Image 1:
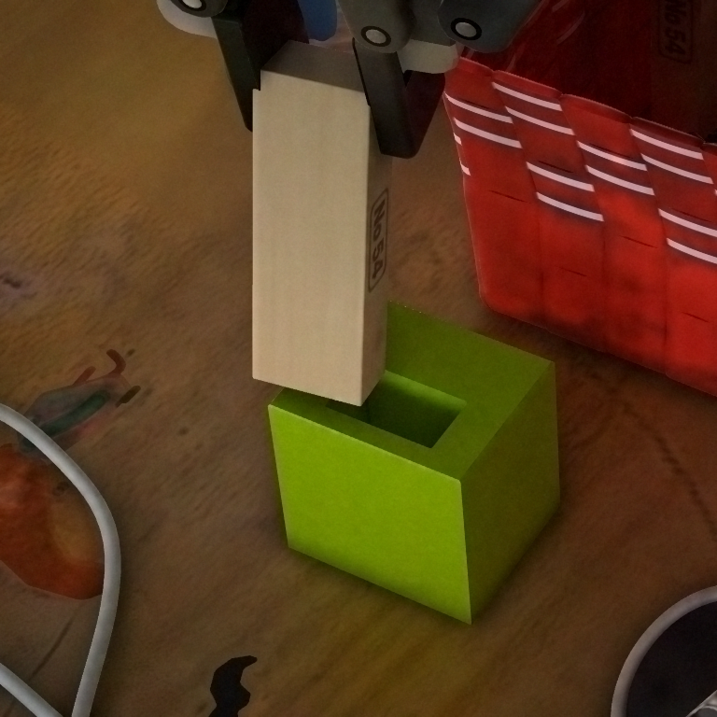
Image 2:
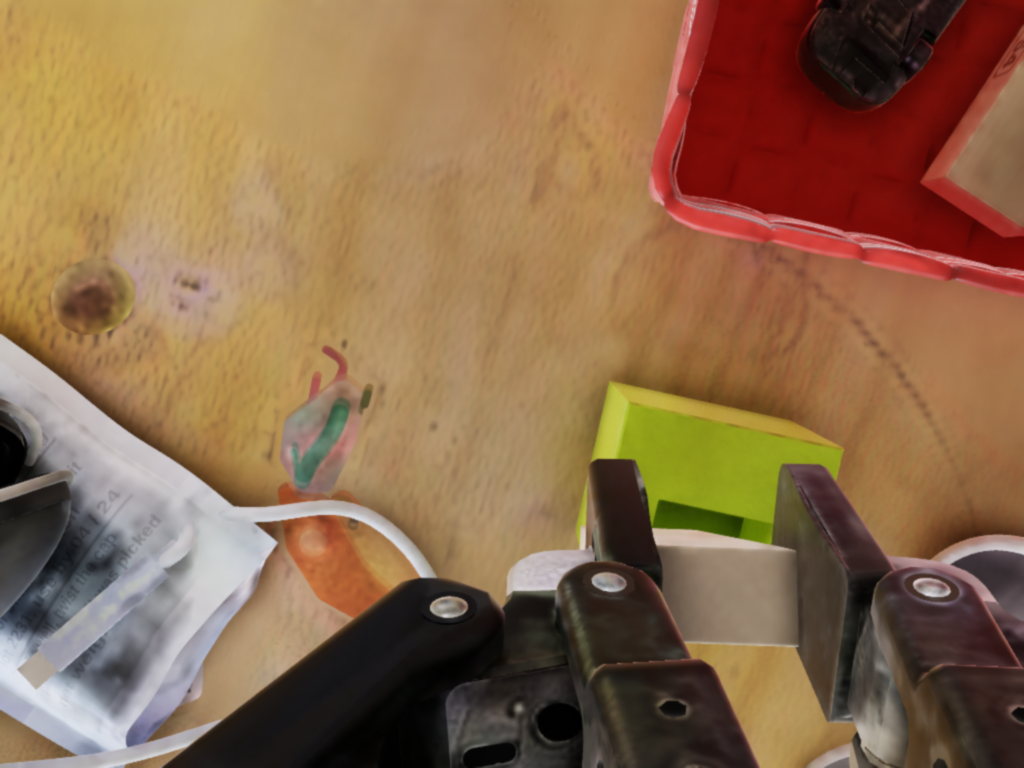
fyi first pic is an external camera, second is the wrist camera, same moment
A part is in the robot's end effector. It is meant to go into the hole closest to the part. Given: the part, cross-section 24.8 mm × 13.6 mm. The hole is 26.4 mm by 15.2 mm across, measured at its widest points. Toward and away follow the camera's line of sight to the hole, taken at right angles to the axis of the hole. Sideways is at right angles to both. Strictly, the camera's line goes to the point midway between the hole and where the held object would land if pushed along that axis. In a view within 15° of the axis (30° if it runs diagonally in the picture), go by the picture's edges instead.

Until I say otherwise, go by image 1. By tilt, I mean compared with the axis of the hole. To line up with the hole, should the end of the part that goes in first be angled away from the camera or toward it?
away

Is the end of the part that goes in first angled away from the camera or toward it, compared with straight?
toward

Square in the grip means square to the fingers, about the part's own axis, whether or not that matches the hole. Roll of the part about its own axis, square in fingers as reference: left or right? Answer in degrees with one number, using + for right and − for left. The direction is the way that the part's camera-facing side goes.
-1

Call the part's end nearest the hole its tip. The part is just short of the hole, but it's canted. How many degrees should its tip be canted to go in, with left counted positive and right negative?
-7°

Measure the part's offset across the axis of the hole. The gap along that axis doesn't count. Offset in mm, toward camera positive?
-5.1 mm

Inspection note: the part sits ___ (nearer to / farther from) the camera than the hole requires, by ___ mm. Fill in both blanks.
Farther from, 5.1 mm

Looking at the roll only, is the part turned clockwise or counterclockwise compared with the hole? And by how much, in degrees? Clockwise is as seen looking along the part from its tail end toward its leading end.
10° counterclockwise
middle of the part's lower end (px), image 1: [318, 375]
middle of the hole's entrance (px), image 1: [396, 404]
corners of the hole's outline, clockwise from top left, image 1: [362, 360], [468, 401], [431, 448], [324, 406]
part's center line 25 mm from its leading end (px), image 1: [320, 276]
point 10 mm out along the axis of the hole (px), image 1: [392, 370]
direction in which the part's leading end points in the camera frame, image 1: [-0.02, 0.82, 0.58]
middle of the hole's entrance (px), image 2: [710, 545]
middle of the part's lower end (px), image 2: [637, 560]
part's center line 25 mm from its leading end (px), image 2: [658, 569]
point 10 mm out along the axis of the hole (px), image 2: [718, 557]
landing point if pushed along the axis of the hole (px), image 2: [634, 553]
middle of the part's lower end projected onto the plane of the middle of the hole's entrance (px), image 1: [321, 395]

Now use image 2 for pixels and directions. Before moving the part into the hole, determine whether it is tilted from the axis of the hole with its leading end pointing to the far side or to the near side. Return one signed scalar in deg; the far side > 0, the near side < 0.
8
